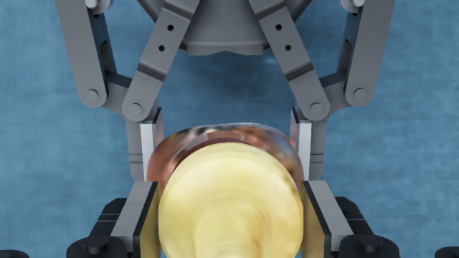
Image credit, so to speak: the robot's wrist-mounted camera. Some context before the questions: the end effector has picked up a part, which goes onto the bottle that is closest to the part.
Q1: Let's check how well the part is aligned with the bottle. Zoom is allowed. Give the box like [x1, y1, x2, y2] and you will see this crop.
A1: [100, 28, 330, 258]
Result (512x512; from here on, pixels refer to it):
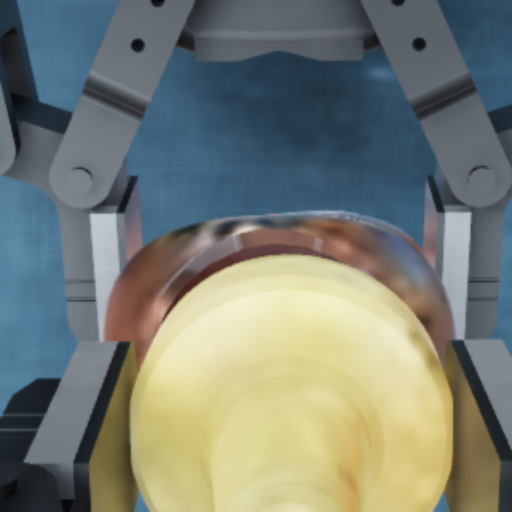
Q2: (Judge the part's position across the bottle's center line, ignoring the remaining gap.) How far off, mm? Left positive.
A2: -2 mm
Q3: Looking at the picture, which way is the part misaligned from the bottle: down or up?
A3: Down
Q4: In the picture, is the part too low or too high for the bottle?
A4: It's too low in the picture.
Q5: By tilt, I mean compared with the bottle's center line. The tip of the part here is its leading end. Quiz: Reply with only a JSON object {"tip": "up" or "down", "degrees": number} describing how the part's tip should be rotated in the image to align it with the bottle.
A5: {"tip": "down", "degrees": 9}
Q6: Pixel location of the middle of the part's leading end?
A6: (291, 403)
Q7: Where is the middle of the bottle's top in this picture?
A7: (278, 373)
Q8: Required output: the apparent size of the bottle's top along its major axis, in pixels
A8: 256
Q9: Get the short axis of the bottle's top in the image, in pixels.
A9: 250
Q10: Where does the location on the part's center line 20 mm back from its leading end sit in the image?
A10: (291, 452)
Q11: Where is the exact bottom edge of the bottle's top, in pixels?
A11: (278, 501)
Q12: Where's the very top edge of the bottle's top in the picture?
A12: (278, 245)
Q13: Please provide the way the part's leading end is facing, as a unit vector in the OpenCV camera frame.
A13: [0.00, -0.15, 0.99]
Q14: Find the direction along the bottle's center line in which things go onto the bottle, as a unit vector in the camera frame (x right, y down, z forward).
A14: [0.00, 0.01, 1.00]
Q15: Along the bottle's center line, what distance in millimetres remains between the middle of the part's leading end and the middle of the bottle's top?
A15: Hard to tell from nearly end-on: roughly 0 to 16 mm. A side view would help.
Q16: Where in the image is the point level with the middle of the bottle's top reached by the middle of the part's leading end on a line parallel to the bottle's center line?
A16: (291, 395)
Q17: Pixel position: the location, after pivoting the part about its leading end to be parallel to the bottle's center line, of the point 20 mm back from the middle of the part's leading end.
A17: (291, 427)
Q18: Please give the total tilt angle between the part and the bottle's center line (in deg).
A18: 9
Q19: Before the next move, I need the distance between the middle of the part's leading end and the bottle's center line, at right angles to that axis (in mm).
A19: 4
